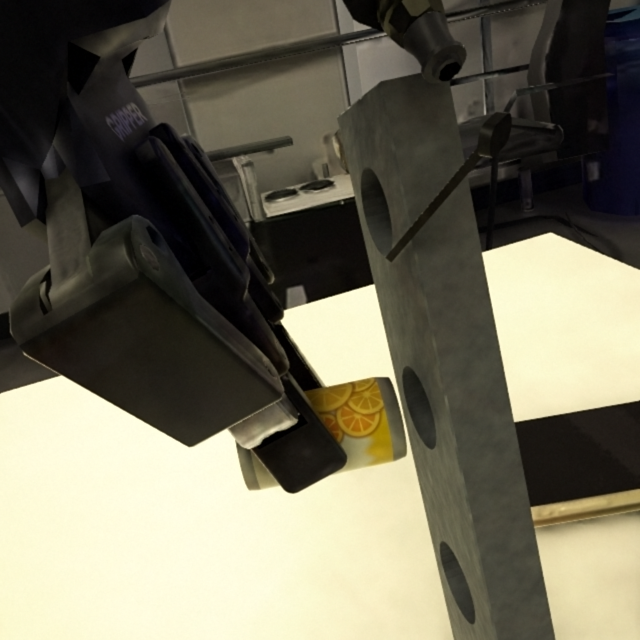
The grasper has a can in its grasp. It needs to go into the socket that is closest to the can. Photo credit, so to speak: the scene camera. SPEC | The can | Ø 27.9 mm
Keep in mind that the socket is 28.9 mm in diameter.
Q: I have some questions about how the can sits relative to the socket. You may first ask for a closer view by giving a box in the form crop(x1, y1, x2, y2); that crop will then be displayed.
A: crop(150, 270, 460, 580)
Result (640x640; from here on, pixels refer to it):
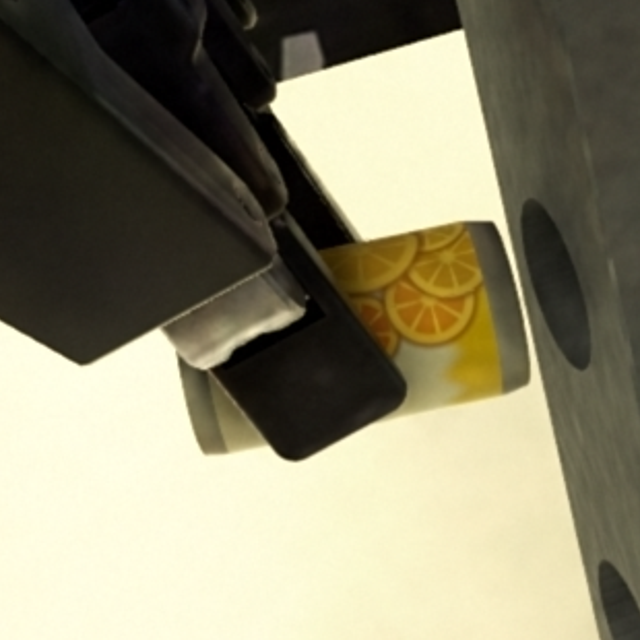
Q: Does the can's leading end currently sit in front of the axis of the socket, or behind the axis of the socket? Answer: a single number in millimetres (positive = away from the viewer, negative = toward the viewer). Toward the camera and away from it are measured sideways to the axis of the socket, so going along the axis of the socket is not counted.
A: -6.9
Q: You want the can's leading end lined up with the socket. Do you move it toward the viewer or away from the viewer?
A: Away
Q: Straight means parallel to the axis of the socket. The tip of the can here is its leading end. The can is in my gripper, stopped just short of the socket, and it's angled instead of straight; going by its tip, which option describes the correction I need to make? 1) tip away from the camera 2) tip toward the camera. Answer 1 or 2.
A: 1
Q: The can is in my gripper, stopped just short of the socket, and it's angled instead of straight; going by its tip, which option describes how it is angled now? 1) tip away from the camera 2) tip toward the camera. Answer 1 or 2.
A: 2
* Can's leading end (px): x=510, y=301
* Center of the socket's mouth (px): x=554, y=283
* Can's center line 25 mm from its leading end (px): x=353, y=334
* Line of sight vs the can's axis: 83°
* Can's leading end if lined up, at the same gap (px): x=499, y=300
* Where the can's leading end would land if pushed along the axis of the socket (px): x=566, y=284
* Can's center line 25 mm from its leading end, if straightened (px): x=357, y=347
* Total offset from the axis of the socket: 7.0 mm
